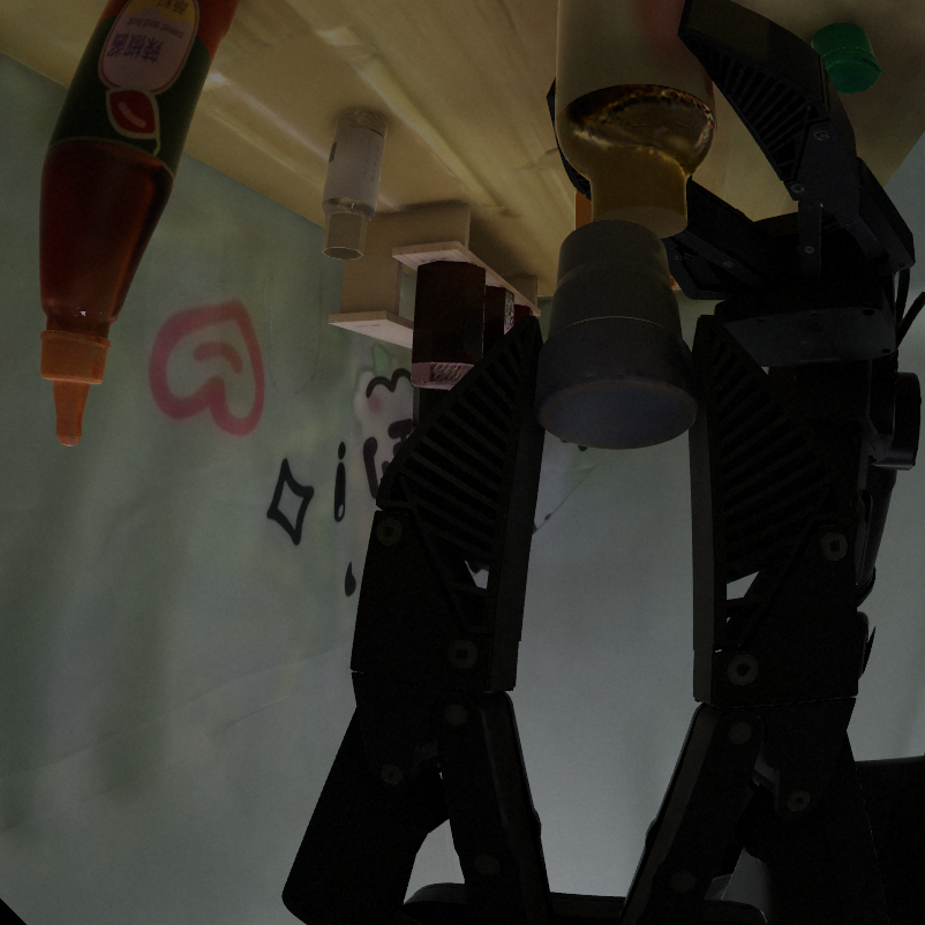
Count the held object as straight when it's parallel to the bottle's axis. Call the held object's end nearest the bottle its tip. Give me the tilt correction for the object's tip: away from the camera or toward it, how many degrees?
Toward the camera, 25°

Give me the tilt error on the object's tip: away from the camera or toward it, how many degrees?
Away from the camera, 25°

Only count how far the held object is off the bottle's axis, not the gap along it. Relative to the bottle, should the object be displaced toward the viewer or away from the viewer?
Away from the viewer

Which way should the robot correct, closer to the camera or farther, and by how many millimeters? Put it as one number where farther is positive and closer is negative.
+4.3 mm

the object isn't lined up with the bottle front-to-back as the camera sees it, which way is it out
forward, toward the camera

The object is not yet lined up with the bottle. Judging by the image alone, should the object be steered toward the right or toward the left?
Toward the right

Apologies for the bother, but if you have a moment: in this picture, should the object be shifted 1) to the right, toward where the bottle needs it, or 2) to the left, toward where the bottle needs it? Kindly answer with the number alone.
1
